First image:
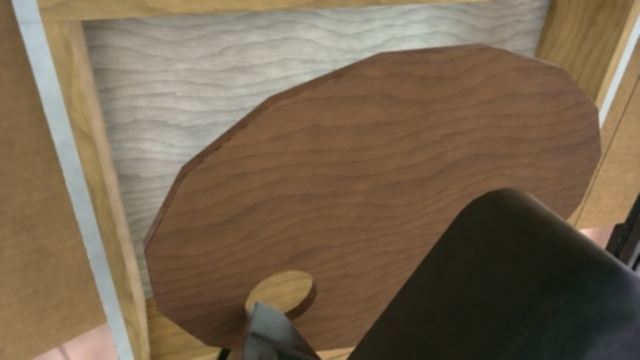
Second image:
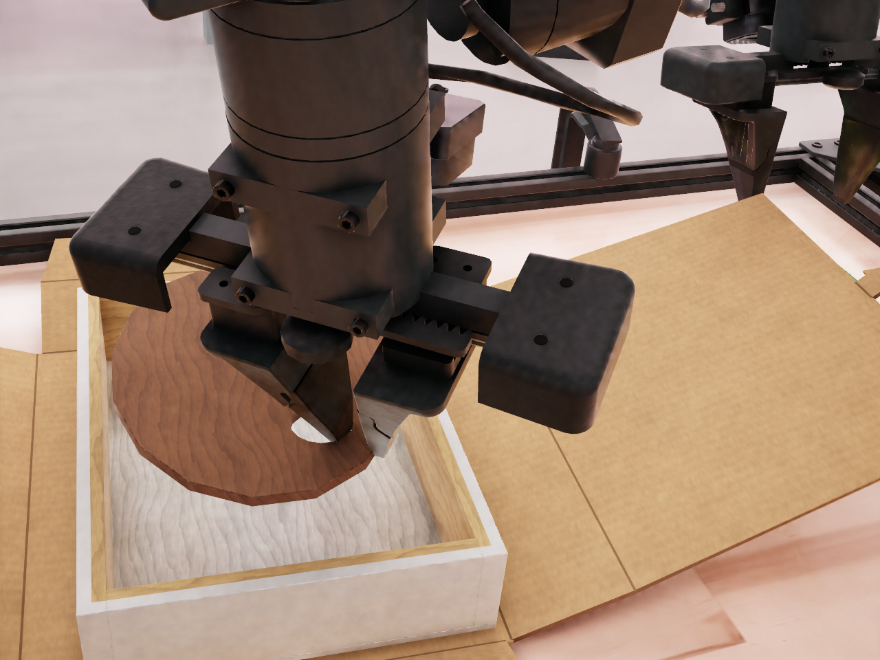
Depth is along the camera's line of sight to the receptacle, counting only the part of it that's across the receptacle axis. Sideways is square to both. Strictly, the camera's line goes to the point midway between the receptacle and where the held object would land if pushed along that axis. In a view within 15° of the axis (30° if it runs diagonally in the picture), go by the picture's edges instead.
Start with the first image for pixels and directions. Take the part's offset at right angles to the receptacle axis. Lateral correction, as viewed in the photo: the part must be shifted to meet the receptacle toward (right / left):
Right
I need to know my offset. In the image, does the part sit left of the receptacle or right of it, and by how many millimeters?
Left of it, 1.2 mm
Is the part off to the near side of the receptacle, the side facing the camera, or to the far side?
near
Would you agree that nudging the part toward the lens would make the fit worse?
Yes
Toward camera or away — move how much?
6.1 mm away from the camera.
